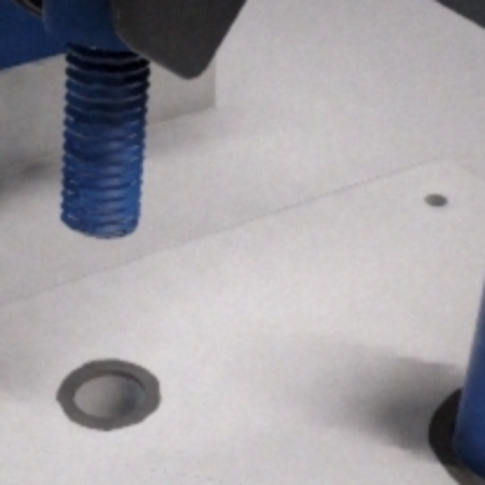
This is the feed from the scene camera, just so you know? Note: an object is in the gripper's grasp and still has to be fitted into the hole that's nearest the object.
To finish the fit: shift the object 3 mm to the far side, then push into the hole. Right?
No. Swing the object's back end 7° left and 7° to the near side, pivoting on its lower end. Then make that move, and push it straight in.
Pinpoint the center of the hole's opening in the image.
(109, 393)
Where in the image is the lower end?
(99, 222)
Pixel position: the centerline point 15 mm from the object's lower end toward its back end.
(109, 82)
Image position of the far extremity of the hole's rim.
(108, 370)
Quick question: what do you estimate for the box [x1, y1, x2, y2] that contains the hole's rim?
[73, 370, 145, 418]
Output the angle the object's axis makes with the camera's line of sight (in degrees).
64°
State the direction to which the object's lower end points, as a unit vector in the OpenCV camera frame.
[-0.09, 0.81, 0.57]
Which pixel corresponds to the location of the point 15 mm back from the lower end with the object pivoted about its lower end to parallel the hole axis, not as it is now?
(91, 90)
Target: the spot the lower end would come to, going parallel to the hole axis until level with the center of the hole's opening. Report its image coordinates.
(111, 409)
